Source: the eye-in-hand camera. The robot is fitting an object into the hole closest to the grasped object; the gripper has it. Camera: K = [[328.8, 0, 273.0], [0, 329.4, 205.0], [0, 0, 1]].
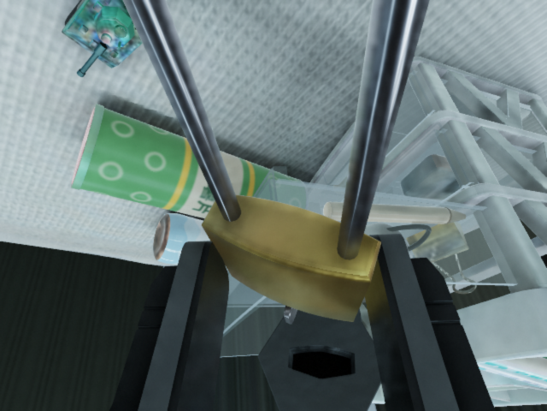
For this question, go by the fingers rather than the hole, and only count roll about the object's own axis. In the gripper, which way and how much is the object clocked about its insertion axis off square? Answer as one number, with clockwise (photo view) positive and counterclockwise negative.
22°

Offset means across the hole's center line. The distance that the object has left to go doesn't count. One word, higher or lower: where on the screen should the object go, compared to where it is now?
lower

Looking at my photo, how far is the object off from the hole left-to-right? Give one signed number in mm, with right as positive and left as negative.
-7.2 mm

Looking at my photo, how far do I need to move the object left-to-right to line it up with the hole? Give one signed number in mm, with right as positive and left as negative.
+7.2 mm

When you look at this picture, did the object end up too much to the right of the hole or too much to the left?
left
